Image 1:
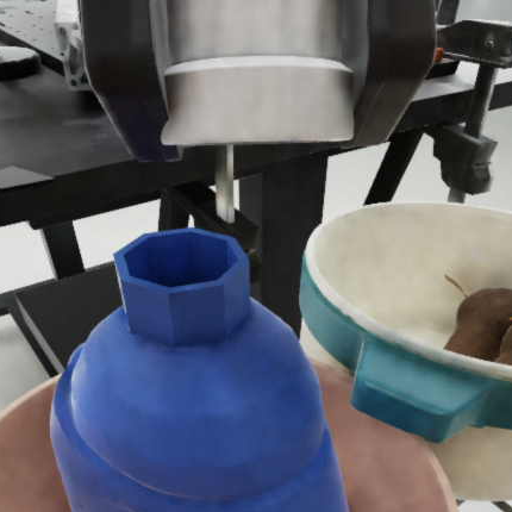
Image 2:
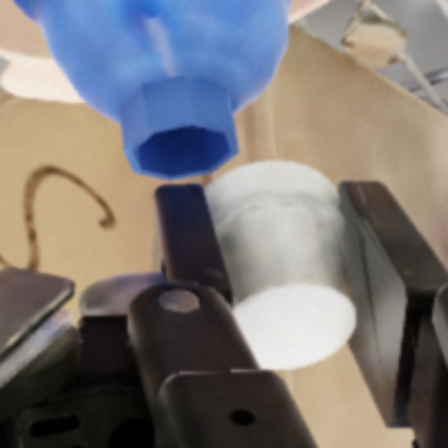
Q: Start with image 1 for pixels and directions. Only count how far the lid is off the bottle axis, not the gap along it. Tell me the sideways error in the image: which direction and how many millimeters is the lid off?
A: Right, 11.1 mm
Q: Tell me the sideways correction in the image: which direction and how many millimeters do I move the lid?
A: Left, 11.1 mm
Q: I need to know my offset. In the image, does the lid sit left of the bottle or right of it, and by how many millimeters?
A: Right of it, 11.1 mm
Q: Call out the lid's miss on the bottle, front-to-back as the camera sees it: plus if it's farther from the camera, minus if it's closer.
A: +2.4 mm
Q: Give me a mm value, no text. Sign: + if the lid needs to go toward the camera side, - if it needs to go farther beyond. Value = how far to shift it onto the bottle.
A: 2.4
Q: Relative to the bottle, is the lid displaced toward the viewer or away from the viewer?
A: Away from the viewer
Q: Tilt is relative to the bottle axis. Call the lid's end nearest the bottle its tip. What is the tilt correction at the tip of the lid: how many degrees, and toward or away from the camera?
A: 18° away from the camera
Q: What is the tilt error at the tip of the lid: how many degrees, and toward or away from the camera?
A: 18° toward the camera
